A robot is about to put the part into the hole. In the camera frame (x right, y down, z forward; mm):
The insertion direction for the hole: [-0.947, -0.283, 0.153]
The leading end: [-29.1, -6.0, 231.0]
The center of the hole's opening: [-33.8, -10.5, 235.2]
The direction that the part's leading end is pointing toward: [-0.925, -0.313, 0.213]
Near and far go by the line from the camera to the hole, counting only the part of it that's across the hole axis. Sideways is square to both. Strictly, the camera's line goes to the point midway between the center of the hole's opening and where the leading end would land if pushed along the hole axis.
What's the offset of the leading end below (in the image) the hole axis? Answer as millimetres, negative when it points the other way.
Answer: 3.0
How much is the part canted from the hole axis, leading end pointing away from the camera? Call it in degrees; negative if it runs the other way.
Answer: 4
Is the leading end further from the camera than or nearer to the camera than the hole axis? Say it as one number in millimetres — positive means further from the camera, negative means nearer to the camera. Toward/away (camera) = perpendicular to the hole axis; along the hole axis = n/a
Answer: -3.2
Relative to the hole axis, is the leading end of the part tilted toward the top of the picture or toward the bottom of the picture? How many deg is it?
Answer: Up, 2°
